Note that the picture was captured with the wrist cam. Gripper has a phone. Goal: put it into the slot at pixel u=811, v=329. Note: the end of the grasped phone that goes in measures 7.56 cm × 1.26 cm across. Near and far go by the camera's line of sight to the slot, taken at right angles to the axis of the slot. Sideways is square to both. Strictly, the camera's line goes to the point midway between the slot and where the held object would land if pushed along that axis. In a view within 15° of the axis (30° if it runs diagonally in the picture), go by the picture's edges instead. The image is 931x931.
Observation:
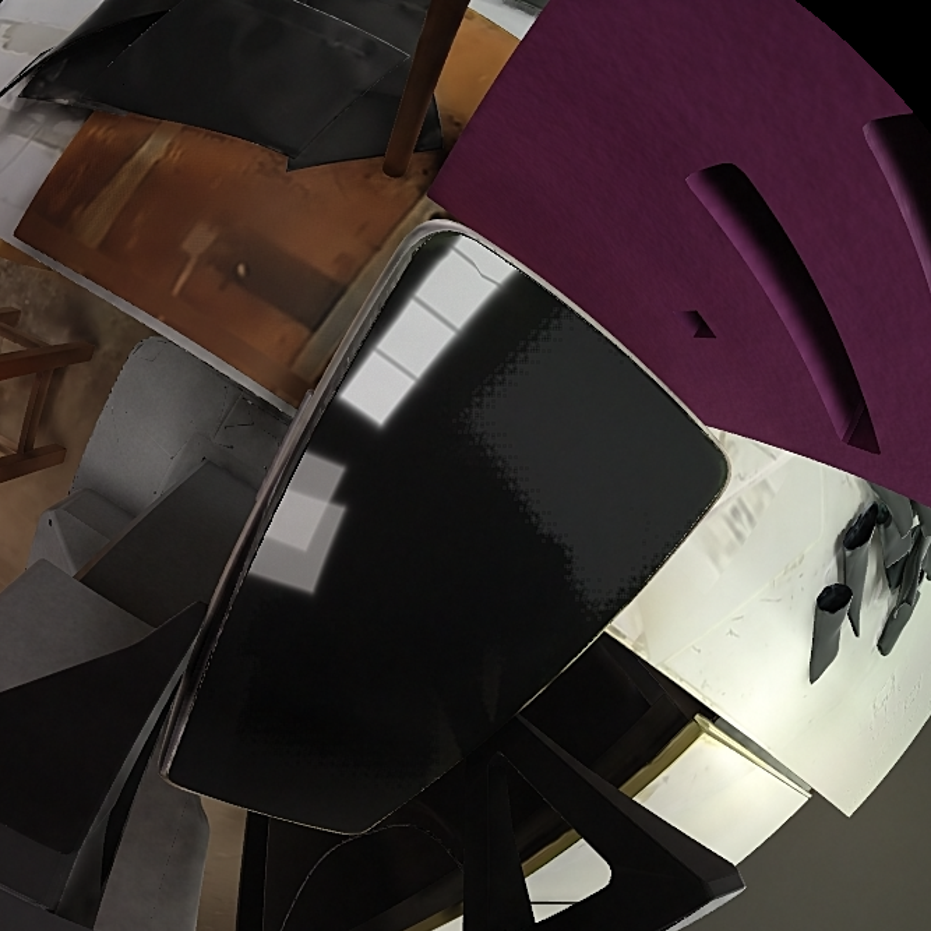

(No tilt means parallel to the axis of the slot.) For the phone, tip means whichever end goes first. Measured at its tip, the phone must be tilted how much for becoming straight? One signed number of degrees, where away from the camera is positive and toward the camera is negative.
+12°
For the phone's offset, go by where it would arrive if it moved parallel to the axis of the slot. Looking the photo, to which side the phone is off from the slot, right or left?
Left
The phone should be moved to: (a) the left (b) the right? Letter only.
b
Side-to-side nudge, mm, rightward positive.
30 mm
